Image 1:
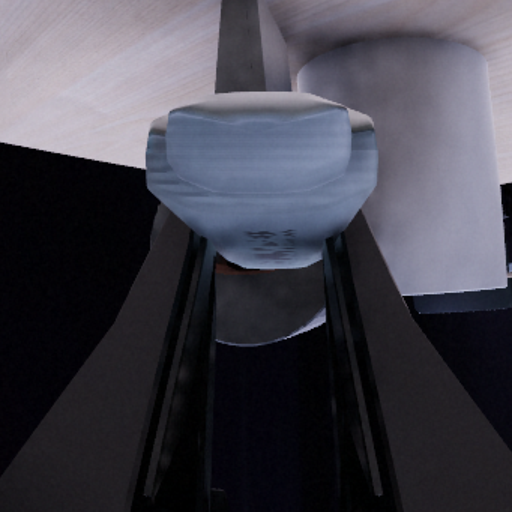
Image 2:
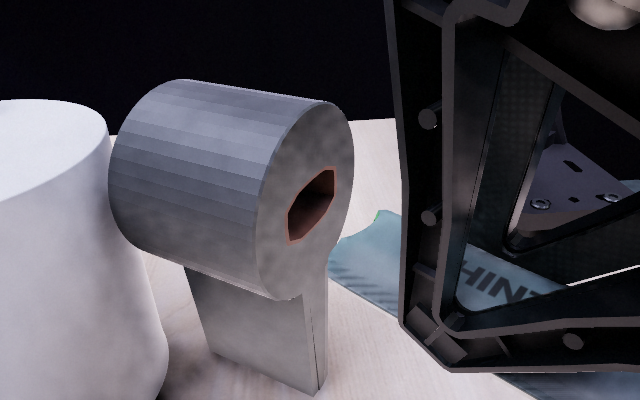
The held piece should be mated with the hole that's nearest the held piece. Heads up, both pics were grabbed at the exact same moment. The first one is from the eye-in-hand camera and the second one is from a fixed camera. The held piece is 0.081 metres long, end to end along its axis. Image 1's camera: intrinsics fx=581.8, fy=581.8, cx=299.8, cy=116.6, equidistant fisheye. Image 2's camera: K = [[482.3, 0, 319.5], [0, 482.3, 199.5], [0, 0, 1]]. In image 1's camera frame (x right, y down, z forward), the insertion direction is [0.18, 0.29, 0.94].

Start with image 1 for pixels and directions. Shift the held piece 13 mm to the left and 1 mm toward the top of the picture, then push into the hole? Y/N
No. Tilt the held piece's back end 12° to the left and 2° toward the bottom of the picture, pivoting on its leading end. Then make that move, and guide it straight in.
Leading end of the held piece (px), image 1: (274, 241)
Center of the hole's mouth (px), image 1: (243, 243)
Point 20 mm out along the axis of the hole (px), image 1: (220, 236)
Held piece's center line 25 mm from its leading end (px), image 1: (272, 224)
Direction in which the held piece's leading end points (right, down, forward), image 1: [-0.02, 0.34, 0.94]
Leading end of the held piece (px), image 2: (359, 244)
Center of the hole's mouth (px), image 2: (312, 203)
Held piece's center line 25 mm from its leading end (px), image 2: (455, 291)
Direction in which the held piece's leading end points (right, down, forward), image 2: [-0.76, -0.35, 0.54]
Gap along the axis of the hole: 20 mm
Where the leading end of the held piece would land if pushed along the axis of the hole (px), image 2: (287, 223)
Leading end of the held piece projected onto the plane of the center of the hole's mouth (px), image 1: (291, 247)

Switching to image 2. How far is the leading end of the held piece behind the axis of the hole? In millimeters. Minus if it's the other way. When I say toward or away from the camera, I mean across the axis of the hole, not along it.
-12

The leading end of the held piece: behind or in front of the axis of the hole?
In front
